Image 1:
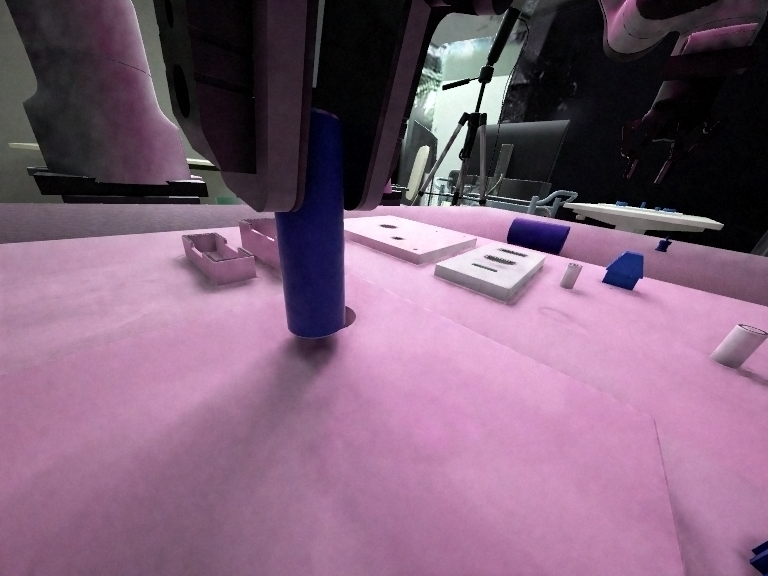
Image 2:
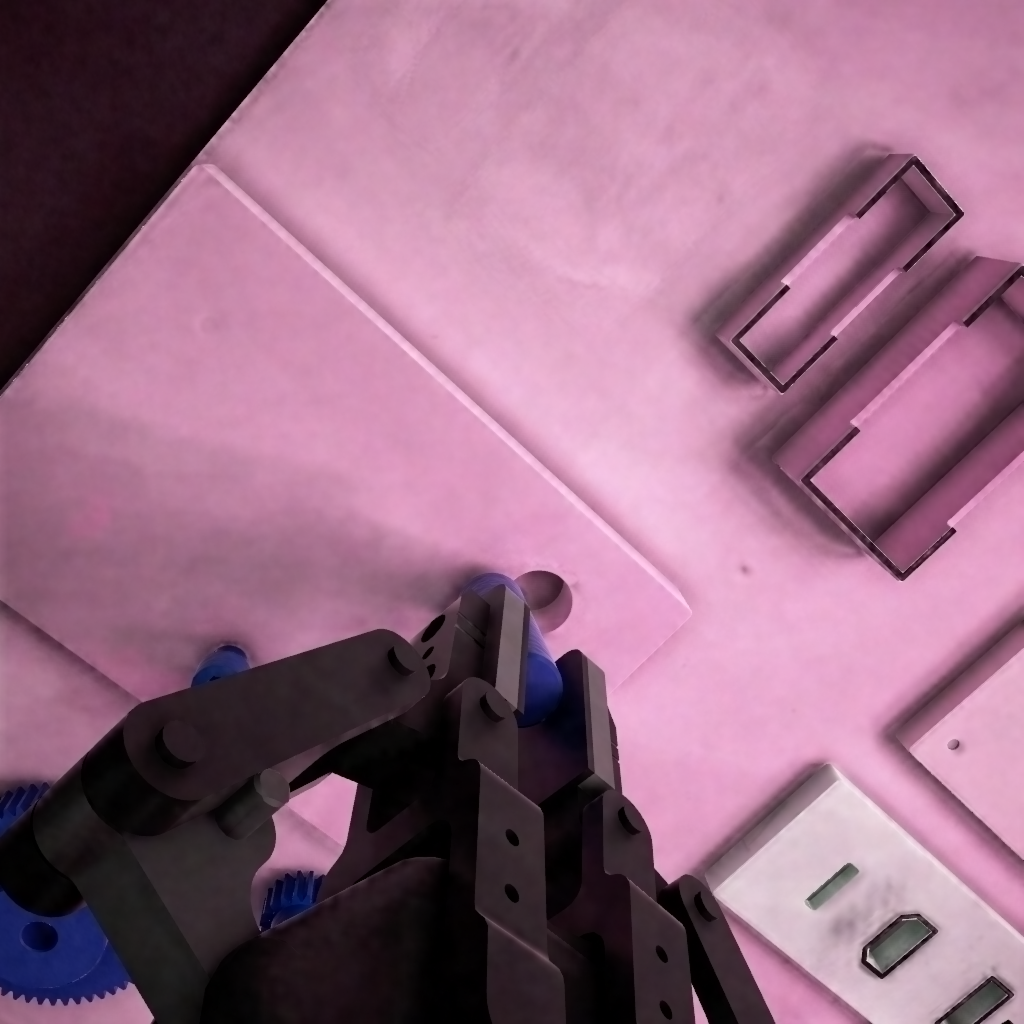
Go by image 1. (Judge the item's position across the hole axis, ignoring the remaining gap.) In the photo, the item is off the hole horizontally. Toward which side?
The left side
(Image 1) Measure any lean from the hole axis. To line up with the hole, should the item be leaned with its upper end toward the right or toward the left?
Its upper end should be leaned toward the right.
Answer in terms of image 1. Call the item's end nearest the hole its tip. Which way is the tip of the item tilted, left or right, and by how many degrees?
Right, 3 degrees
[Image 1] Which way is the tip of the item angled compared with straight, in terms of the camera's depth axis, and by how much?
Toward the camera, 4°
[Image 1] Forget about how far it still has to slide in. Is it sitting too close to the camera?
Yes
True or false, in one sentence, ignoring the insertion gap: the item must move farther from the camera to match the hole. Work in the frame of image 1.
True, it must move farther from the camera.
